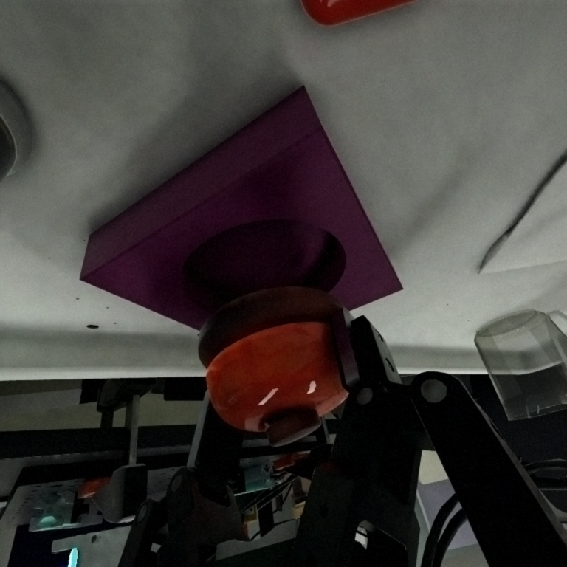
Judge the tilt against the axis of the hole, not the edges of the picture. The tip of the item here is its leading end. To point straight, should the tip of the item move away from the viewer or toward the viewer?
toward

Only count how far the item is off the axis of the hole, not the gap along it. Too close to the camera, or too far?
Too far.

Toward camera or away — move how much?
20.4 mm toward the camera.

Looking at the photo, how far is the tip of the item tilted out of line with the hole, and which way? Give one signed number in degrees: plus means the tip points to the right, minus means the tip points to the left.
-2°

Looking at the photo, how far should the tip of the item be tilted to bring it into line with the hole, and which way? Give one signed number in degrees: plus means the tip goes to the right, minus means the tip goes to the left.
2°

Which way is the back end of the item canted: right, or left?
It's canted right.
